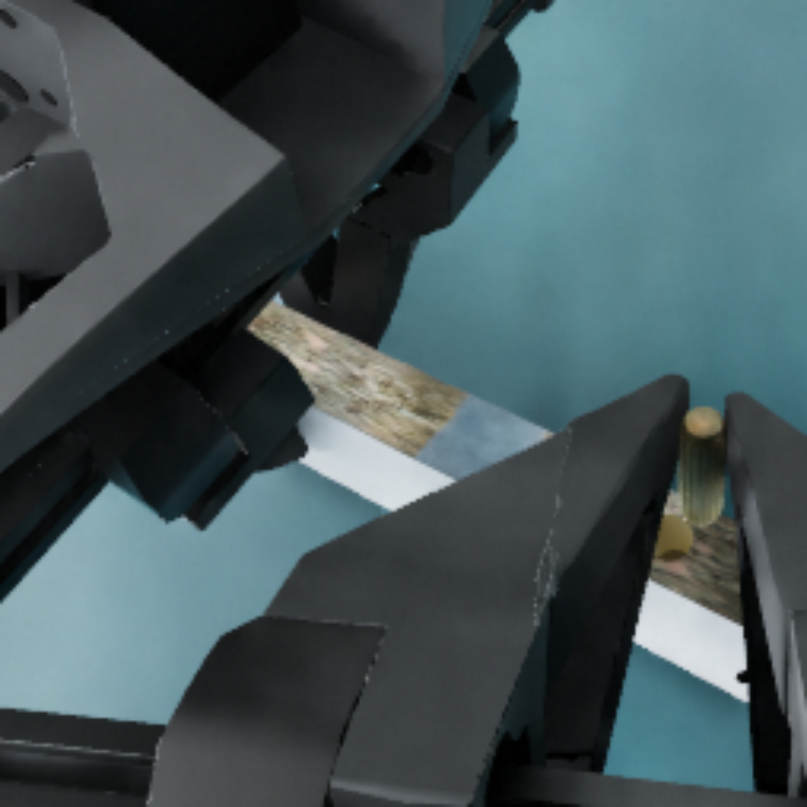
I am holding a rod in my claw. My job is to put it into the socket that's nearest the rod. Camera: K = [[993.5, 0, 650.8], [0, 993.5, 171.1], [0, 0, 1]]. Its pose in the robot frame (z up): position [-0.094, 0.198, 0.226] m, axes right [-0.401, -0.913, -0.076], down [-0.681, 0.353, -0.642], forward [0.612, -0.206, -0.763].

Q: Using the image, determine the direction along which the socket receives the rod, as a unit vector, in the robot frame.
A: [0.00, 0.00, -1.00]
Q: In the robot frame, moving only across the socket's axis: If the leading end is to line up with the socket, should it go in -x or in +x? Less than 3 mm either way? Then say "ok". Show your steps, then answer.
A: Move right ≈ -5.9 mm, along [-0.30, -0.95, 0.00]
Move away from the camera ≈ -2.5 mm, along [0.95, -0.30, 0.00]
x: -5.9 × -0.3 + -2.5 × 0.95 = -0.6 mm
Answer: ok
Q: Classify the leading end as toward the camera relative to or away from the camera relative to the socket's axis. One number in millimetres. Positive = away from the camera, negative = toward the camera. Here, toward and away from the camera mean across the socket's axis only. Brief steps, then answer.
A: Leading end at [700, 510], socket at [669, 538]
Gap along the axis ≈ 3.8 mm
Pushed straight in, it lands at [701, 519]
Its miss has a component of 14.5 px away from the camera
Scale that way ≈ 5.74 px/mm
Offset = 14.5 / 5.74 = 2.5 mm
Answer: 2.5
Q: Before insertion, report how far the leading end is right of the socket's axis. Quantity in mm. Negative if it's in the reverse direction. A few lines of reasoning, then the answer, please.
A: Leading end at [700, 510], socket at [669, 538]
Gap along the axis ≈ 3.8 mm
Pushed straight in, it lands at [701, 519]
Its miss has a component of 33.8 px right
Scale that way ≈ 5.76 px/mm
Offset = 33.8 / 5.76 = 5.9 mm
Answer: 5.9
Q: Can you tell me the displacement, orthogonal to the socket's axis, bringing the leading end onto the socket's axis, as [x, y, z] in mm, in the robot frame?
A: [-0.7, 6.4, 0.0]
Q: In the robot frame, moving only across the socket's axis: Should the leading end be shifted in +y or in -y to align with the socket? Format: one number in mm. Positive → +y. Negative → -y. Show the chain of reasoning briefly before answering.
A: Move right ≈ -5.9 mm, along [-0.30, -0.95, 0.00]
Move away from the camera ≈ -2.5 mm, along [0.95, -0.30, 0.00]
y: -5.9 × -0.95 + -2.5 × -0.3 = 6.4 mm
Answer: 6.4
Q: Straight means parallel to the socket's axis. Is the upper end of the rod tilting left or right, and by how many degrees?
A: Right, 5 degrees
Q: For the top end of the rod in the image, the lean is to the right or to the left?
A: right
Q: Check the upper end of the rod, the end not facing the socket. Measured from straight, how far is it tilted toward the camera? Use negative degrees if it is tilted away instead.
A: -11°
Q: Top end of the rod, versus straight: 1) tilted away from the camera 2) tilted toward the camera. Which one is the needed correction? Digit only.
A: 2
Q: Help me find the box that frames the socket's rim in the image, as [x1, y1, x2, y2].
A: [646, 515, 692, 561]
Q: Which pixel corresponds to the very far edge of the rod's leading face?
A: [697, 492]
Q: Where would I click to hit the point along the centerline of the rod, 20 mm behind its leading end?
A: [703, 439]
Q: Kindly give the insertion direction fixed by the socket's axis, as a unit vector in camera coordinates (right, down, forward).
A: [0.08, 0.64, 0.76]
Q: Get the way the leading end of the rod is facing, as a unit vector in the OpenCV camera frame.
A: [0.01, 0.78, 0.62]
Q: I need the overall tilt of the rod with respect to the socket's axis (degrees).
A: 12°
